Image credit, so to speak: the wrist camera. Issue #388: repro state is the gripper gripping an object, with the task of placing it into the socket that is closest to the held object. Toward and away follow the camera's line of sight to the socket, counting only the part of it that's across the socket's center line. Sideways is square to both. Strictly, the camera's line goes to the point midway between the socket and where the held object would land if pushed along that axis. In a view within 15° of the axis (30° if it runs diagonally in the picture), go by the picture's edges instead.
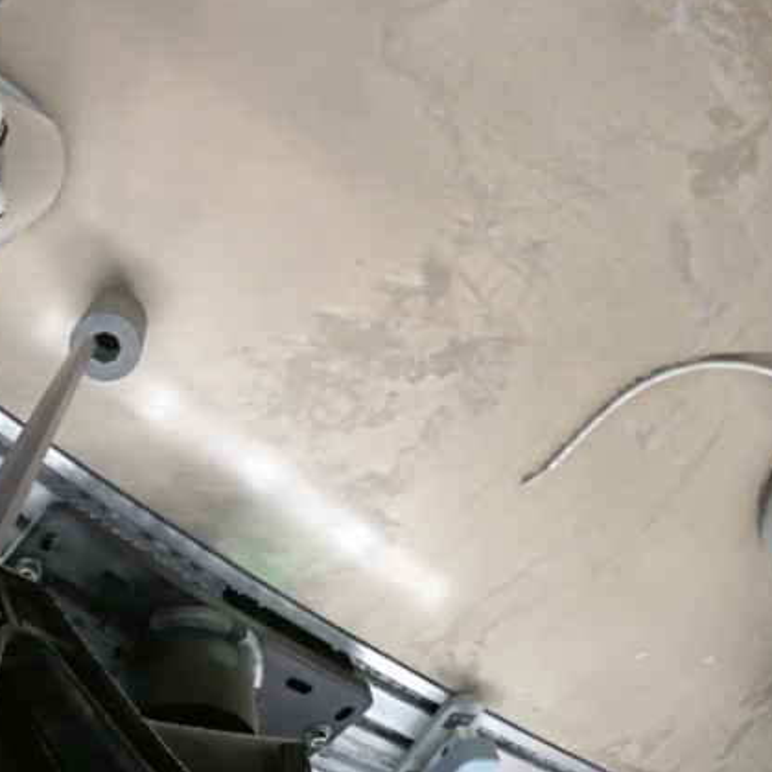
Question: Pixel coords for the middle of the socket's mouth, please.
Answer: x=104, y=347
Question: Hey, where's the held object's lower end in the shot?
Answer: x=85, y=345
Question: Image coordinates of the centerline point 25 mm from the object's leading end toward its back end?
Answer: x=75, y=363
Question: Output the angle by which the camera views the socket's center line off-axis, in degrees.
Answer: 17
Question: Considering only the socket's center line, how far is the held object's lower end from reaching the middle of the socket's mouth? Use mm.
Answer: 18.8 mm
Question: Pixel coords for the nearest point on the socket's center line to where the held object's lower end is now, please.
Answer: x=97, y=362
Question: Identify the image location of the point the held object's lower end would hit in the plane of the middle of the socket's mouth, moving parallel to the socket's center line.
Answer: x=92, y=332
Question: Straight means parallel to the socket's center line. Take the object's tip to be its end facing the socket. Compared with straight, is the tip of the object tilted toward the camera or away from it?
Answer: The tip is tilted 4° away from the camera.
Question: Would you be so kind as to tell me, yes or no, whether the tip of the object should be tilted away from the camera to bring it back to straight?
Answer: No
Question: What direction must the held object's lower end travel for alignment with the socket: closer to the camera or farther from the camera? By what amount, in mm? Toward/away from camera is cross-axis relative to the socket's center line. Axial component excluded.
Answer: 3.1 mm farther
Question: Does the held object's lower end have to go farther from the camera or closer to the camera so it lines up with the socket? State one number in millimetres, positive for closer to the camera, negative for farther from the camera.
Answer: -3.1
